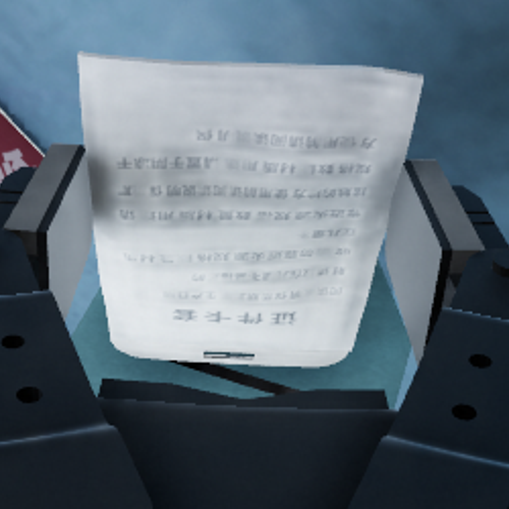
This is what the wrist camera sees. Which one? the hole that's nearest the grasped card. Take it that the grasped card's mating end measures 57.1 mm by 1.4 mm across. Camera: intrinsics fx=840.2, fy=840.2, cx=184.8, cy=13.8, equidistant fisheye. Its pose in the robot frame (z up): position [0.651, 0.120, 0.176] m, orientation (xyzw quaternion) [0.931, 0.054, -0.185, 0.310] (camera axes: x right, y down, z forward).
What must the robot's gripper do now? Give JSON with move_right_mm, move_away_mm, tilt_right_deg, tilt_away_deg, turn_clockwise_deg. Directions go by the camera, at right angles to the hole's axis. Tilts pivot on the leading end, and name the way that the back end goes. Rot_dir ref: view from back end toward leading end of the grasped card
{"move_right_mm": 0.0, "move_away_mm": 1.9, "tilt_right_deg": -1, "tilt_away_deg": 1, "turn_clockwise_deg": 18}
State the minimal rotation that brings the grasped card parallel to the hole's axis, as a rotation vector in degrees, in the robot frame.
[-1, 0, 1]
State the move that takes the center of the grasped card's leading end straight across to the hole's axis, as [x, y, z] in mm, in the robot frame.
[-0.6, 0.0, -1.8]
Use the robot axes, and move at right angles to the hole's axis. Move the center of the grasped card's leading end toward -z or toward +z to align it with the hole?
-z
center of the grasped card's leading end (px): (229, 362)
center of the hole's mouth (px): (228, 374)
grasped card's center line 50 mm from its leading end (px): (238, 242)
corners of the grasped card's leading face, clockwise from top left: (132, 354), (327, 364), (327, 367), (131, 358)
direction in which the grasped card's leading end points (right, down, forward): [0.01, 0.79, 0.61]
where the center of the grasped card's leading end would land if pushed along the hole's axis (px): (228, 381)
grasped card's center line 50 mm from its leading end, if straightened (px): (236, 239)
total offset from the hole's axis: 2 mm
